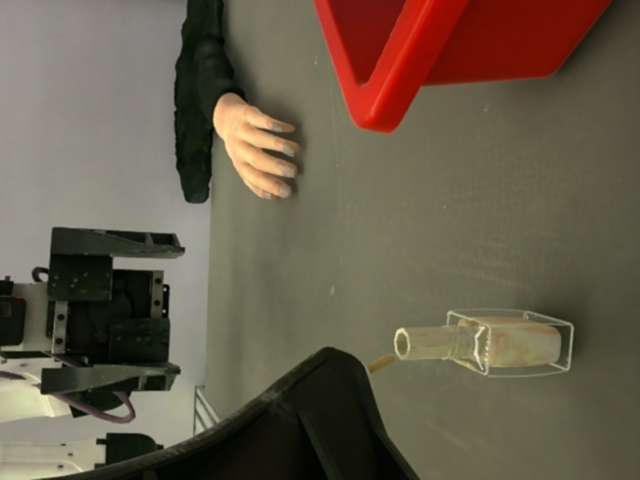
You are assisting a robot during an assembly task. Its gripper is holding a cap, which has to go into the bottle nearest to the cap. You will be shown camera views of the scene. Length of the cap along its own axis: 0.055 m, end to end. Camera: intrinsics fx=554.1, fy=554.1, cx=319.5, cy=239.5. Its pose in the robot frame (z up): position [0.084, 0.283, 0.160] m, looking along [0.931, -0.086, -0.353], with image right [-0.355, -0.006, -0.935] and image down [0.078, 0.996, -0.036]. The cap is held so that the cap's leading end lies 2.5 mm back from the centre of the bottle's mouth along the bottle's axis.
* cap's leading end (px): (392, 357)
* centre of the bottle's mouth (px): (401, 343)
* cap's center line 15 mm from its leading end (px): (371, 368)
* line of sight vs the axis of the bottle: 61 degrees
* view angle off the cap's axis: 33 degrees
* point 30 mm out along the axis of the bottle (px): (321, 346)
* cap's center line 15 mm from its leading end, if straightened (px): (353, 358)
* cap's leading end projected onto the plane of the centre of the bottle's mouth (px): (399, 356)

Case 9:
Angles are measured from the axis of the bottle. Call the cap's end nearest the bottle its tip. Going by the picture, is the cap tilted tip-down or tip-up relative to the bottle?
tip-up

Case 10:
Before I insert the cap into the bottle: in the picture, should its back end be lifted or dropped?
Lifted

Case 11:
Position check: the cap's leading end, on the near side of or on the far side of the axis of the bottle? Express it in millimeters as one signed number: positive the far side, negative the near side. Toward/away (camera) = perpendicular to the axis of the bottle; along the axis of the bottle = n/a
2.5

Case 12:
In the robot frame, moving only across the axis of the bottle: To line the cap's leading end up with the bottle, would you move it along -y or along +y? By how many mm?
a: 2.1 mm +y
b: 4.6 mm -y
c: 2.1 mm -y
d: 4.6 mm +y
b

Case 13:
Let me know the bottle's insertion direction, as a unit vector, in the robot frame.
[0.00, 0.00, -1.00]

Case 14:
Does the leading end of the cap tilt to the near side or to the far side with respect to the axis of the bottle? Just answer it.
far side

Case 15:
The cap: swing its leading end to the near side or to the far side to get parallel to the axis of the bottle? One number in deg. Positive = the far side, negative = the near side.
-32

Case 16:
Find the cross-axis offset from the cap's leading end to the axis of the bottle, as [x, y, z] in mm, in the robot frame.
[-1.9, -4.6, 0.0]

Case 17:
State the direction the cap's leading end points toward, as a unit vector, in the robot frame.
[0.54, -0.16, -0.83]
